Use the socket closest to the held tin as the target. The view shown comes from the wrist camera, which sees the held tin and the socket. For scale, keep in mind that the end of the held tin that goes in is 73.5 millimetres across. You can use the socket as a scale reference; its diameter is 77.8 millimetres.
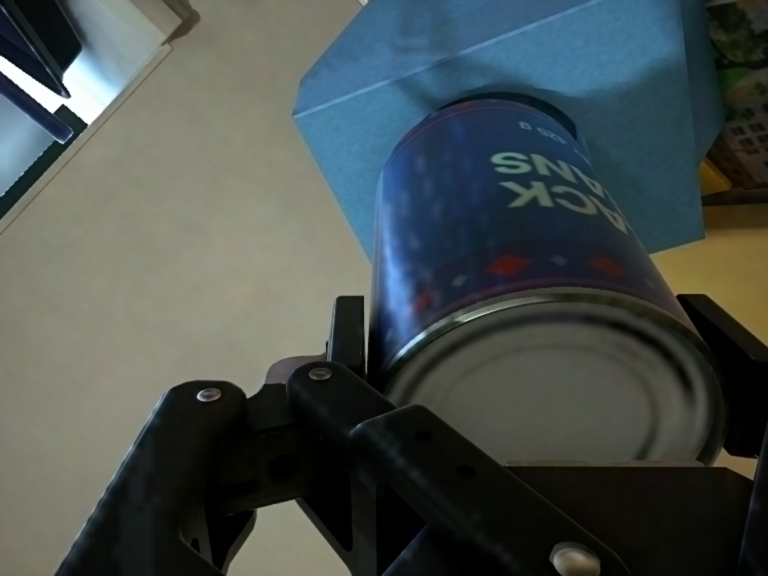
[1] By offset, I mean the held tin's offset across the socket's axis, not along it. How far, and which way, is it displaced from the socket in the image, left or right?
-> 4.0 mm left

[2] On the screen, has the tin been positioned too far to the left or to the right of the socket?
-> It has been positioned too far to the left.

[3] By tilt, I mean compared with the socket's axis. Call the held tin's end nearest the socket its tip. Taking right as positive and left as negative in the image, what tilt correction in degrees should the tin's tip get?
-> 2°

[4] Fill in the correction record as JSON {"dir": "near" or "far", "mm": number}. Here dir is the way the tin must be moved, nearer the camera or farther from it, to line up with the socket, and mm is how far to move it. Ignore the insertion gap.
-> {"dir": "far", "mm": 13.1}

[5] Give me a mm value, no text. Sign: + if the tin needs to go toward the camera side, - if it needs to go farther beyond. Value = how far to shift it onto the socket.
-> -13.1

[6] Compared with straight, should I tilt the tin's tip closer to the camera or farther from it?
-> Closer to the camera.

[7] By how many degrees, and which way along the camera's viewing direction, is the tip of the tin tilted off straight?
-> 8° away from the camera

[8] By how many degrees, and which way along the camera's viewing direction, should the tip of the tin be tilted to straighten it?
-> 8° toward the camera
